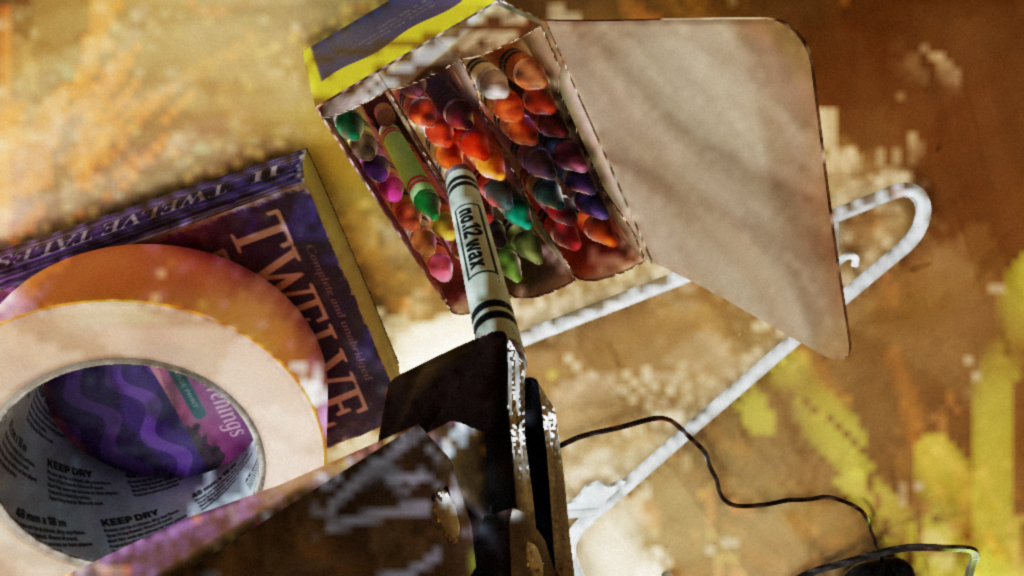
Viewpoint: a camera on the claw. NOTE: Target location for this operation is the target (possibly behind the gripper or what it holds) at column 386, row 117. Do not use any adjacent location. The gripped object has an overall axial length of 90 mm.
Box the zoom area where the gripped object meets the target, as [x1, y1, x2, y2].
[350, 30, 600, 280]
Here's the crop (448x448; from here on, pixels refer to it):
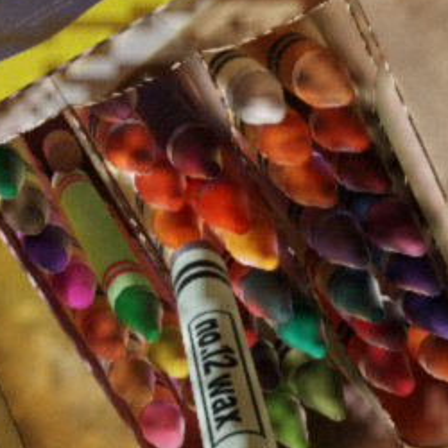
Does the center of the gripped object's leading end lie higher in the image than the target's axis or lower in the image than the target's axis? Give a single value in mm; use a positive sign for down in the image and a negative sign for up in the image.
-9.1
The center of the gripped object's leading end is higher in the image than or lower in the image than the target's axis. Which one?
Higher
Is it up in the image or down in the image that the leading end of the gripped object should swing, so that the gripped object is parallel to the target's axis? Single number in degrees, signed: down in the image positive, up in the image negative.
3
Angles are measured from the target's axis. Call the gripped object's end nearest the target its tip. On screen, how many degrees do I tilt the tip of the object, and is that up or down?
3°, down
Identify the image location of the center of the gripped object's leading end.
[196, 263]
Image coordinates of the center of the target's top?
[65, 156]
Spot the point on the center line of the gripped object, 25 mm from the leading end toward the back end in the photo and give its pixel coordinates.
[214, 339]
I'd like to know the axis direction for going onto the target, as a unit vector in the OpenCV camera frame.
[-0.29, -0.45, 0.85]
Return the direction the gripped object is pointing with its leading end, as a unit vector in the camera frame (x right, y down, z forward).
[-0.15, -0.51, 0.84]
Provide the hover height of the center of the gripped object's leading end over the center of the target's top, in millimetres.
97.0
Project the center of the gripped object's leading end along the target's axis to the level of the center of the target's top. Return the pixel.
[89, 110]
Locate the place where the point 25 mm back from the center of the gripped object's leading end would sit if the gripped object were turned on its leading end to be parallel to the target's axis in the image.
[240, 326]
